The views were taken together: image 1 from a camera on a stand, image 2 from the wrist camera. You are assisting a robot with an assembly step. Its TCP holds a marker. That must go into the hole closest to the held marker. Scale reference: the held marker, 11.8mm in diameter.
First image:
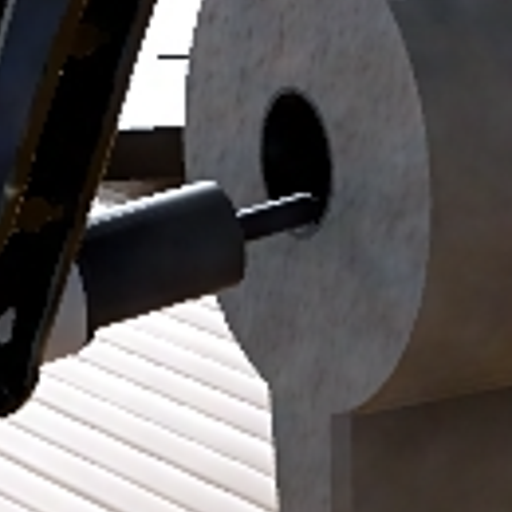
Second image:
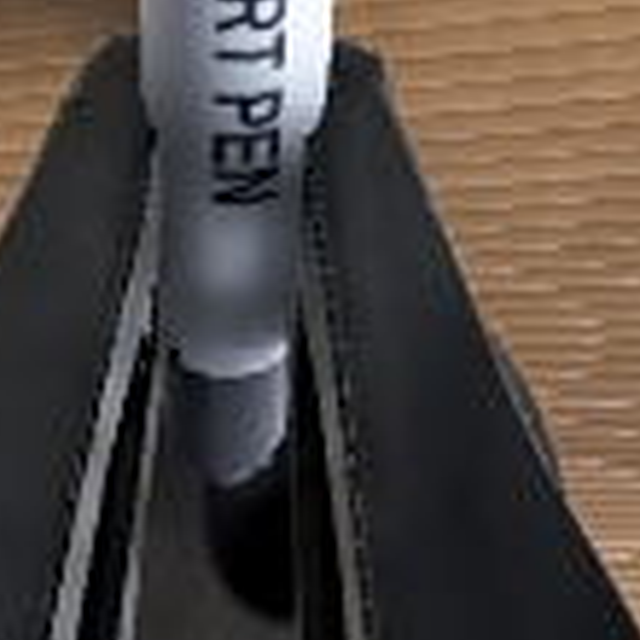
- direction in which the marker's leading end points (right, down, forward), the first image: [0.84, -0.19, 0.50]
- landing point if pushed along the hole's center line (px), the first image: (323, 204)
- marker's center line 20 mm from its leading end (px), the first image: (107, 268)
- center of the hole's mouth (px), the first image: (295, 162)

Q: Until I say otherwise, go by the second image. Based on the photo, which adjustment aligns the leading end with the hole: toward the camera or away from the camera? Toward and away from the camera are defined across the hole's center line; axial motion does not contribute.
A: toward

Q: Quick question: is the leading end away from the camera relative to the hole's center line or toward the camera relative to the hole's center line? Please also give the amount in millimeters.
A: away, 2.2 mm

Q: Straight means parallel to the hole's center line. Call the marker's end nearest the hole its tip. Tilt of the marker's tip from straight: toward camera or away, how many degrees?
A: Toward, 9°

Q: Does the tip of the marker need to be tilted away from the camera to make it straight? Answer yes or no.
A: yes
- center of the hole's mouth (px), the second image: (288, 517)
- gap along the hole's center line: 0.6 mm
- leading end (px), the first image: (317, 205)
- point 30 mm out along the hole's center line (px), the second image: (305, 362)
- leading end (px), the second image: (223, 473)
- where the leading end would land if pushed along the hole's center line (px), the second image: (223, 475)
